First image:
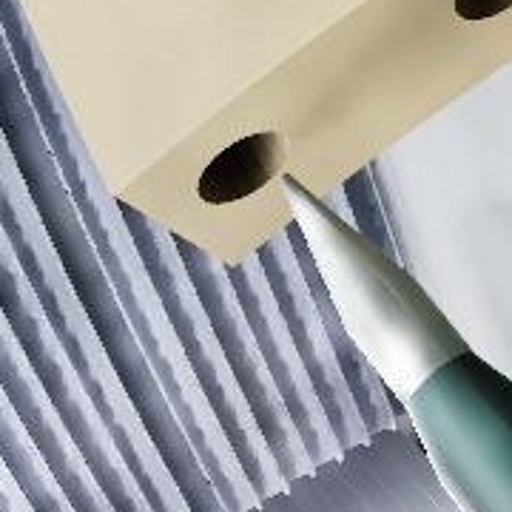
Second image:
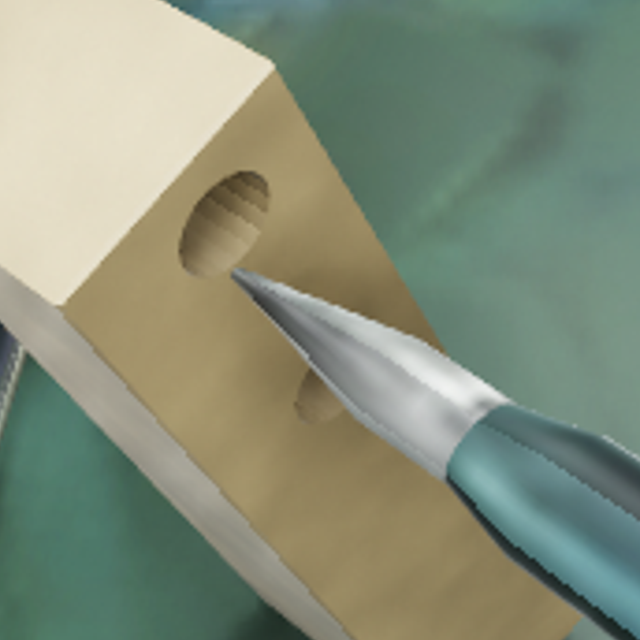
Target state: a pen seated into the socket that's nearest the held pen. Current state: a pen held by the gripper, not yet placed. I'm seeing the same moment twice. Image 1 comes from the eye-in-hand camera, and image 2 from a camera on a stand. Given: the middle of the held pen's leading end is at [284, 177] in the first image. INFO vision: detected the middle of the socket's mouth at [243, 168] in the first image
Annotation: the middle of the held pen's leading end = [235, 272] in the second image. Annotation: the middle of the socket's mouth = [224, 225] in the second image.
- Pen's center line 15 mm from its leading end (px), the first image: [385, 310]
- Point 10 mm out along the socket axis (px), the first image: [299, 262]
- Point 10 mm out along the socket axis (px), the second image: [325, 290]
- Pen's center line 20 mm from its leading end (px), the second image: [452, 425]
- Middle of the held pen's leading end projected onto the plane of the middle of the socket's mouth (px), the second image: [217, 260]
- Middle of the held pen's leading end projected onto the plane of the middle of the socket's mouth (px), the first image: [274, 159]
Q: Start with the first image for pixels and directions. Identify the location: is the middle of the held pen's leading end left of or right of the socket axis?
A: Right
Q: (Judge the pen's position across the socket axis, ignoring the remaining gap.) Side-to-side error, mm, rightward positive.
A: 2.5 mm
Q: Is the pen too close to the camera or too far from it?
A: Too far
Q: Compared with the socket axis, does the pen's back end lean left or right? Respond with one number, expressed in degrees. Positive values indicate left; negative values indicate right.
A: -5
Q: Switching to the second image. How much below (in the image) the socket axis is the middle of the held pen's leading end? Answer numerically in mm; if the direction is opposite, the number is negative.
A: 2.3
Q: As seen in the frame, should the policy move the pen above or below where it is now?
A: Above
